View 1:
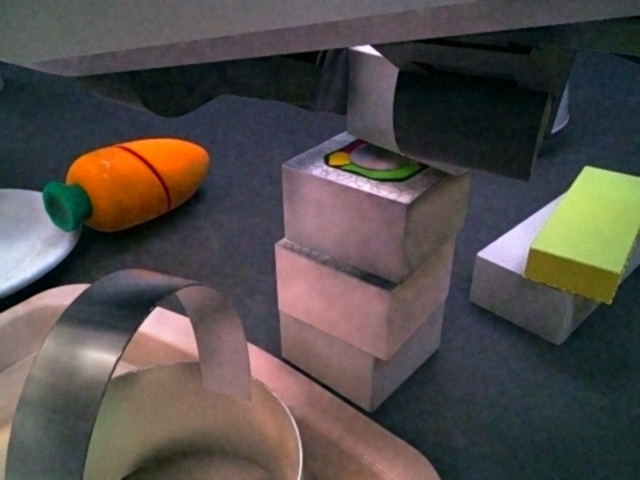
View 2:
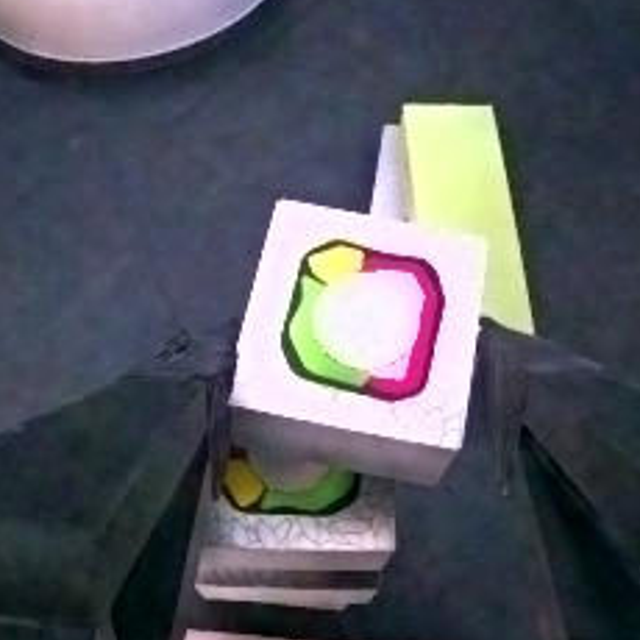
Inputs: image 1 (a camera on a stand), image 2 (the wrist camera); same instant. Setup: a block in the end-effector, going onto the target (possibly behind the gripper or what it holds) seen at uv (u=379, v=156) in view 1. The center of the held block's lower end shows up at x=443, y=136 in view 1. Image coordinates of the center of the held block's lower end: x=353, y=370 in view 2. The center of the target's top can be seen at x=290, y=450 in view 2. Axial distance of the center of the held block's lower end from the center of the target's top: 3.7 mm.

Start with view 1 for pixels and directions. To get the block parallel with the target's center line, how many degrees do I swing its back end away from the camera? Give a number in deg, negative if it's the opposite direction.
+1
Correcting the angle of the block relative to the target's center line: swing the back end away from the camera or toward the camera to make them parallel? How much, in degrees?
away, 1 degree
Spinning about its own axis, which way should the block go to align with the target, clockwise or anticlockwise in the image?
It should go anticlockwise.
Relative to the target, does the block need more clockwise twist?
No.
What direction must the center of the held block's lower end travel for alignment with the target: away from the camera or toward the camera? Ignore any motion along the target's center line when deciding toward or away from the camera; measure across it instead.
toward
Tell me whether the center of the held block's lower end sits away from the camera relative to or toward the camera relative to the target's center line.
away
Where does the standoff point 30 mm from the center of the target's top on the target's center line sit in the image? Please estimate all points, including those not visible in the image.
x=385, y=38
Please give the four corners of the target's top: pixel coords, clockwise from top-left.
x=278, y=162, x=358, y=122, x=476, y=150, x=408, y=202
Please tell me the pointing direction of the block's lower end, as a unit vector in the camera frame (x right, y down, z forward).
[0.02, 0.85, 0.53]
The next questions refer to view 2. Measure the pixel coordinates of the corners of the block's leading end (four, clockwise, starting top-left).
x=278, y=263, x=463, y=299, x=435, y=488, x=231, y=446
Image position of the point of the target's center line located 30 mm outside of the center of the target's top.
x=291, y=390
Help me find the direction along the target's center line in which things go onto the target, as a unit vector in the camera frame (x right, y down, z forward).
[-0.02, 0.51, 0.86]
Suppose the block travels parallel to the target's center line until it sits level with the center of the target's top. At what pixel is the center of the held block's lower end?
x=352, y=378
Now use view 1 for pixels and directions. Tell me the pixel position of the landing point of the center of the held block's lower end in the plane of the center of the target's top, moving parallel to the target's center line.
x=442, y=149
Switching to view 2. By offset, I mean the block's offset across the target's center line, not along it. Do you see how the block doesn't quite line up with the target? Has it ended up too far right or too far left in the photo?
It's ended up too far right.
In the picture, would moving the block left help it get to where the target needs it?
Yes
